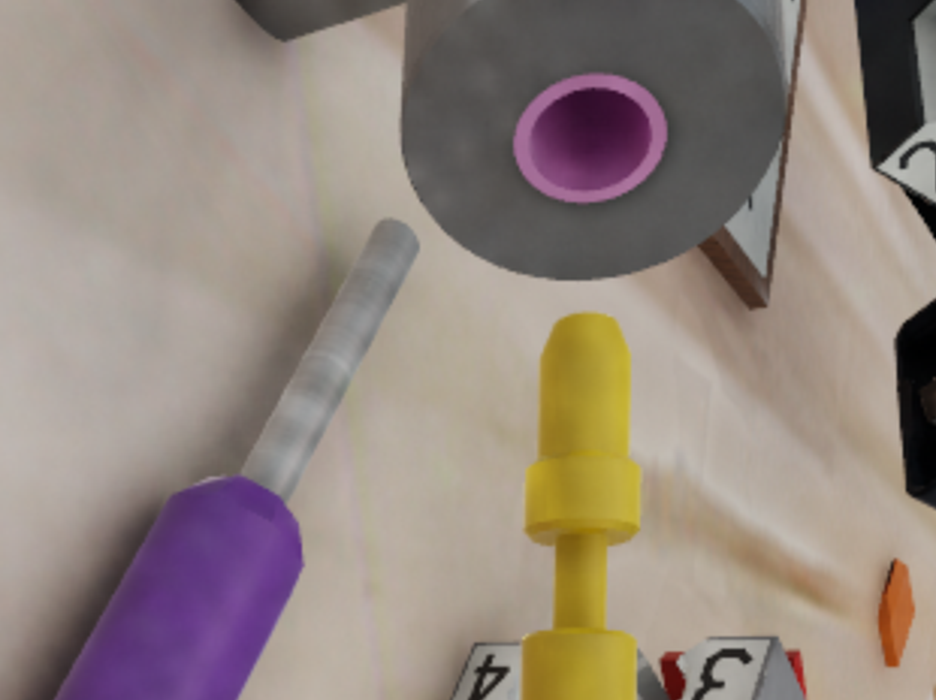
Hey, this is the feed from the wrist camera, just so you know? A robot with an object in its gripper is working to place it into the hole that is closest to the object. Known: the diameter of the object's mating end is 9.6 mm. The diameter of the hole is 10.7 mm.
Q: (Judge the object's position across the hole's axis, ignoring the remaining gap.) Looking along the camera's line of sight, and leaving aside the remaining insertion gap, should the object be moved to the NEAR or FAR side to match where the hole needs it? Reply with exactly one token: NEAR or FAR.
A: FAR

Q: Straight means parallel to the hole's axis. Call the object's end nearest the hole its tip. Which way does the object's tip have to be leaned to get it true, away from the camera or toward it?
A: Away

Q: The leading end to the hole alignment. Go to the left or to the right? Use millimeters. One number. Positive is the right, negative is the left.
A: 0.4

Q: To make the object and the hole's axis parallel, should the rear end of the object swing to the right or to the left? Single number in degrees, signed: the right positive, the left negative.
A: 1.4
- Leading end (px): [585, 322]
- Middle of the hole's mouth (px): [589, 142]
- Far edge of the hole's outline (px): [589, 191]
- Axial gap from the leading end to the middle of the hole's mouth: 20.6 mm
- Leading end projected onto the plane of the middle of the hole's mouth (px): [585, 126]
